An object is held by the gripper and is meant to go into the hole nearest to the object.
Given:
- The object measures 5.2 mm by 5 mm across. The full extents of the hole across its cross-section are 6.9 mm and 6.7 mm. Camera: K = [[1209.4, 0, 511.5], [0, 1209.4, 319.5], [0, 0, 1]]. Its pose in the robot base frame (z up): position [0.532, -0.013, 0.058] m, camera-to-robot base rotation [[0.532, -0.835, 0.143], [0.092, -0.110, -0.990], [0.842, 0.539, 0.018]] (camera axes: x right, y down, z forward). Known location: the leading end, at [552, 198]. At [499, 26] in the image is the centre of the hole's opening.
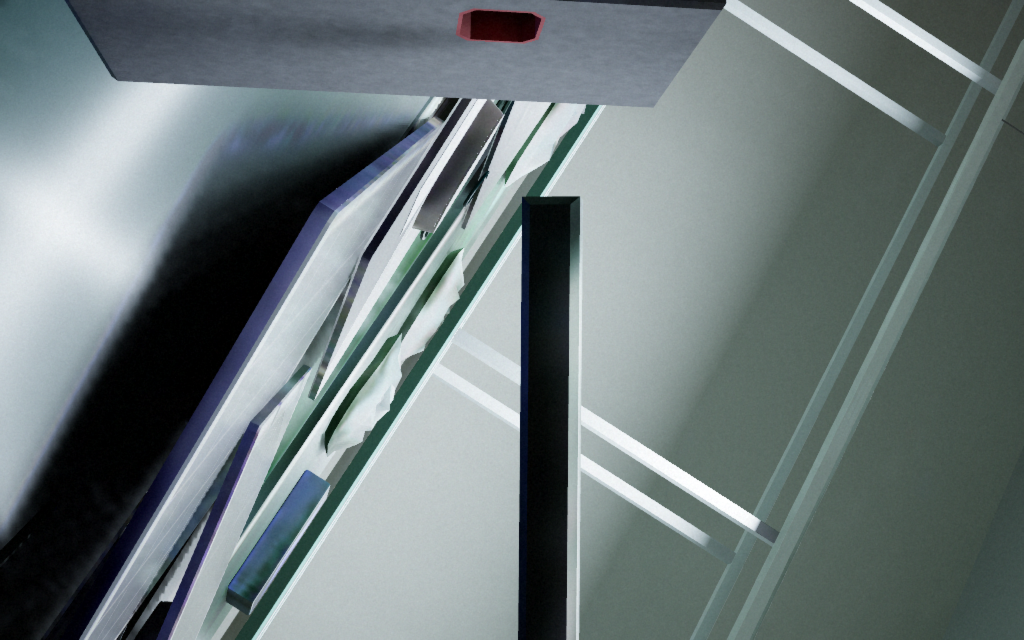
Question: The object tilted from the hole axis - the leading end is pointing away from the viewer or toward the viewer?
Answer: toward

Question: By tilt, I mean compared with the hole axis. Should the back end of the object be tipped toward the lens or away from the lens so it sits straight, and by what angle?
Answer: Toward the lens, 9°

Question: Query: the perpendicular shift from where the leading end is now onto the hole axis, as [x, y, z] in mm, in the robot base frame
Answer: [-2.7, 3.5, -4.6]

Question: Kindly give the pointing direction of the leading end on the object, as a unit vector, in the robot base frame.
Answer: [0.84, 0.11, -0.53]

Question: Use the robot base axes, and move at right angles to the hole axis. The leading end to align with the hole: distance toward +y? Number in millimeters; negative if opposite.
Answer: 3.5

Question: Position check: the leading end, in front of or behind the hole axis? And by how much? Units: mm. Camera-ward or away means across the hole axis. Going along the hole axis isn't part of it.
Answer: behind, 4.0 mm

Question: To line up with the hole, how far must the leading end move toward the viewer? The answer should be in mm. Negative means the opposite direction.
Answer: 4.0

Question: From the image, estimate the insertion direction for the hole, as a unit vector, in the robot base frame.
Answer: [0.85, -0.04, -0.52]

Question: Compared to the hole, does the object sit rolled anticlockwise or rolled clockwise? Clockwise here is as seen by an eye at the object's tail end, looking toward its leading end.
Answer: anticlockwise

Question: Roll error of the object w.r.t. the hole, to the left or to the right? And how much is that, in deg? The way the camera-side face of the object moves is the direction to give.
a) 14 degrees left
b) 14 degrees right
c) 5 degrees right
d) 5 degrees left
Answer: a

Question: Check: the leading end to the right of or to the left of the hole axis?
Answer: right

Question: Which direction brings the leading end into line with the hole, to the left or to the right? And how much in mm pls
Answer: left, 5.0 mm

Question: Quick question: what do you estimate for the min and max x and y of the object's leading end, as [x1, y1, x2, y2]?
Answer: [520, 195, 583, 201]

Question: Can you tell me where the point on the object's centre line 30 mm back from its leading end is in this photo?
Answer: [549, 529]

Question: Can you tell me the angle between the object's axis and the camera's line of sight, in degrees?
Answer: 84 degrees

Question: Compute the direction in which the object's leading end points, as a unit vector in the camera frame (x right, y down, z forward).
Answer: [0.01, -1.00, 0.00]

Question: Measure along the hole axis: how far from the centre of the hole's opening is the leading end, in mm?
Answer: 14.7 mm

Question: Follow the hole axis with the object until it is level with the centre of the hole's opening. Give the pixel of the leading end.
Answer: [554, 44]
